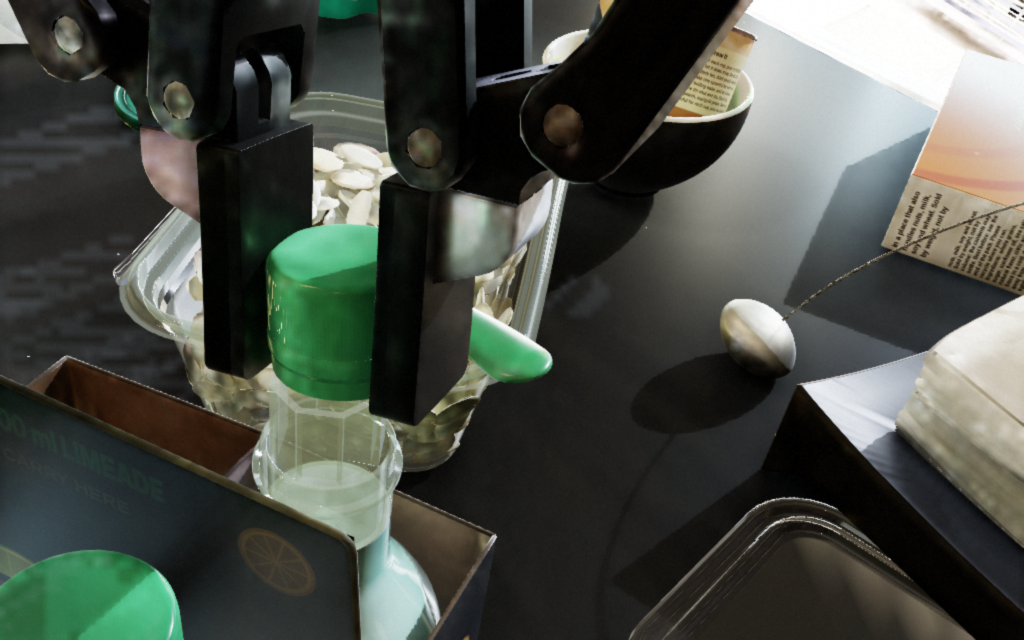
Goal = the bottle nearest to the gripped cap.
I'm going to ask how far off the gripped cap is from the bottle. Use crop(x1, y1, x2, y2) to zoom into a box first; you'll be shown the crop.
crop(210, 190, 520, 500)
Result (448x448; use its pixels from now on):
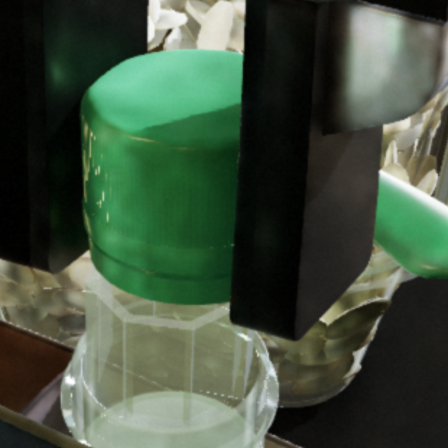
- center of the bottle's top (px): [173, 270]
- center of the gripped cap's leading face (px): [198, 245]
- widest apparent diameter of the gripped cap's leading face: 215 px
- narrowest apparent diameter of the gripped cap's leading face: 114 px
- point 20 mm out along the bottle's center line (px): [177, 131]
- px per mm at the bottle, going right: 8.7
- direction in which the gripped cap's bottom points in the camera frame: [-0.07, 0.87, 0.50]
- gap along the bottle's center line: 4 mm
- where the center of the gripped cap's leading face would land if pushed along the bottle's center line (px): [197, 270]
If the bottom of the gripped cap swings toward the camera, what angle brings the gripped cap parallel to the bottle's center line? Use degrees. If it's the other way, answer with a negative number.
-8
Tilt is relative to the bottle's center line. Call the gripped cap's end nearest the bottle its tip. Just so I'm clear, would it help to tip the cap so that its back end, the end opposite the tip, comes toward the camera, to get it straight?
Yes
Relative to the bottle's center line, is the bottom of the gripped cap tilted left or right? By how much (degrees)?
2° right
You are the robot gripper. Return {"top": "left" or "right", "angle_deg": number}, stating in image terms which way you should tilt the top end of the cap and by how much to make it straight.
{"top": "right", "angle_deg": 2}
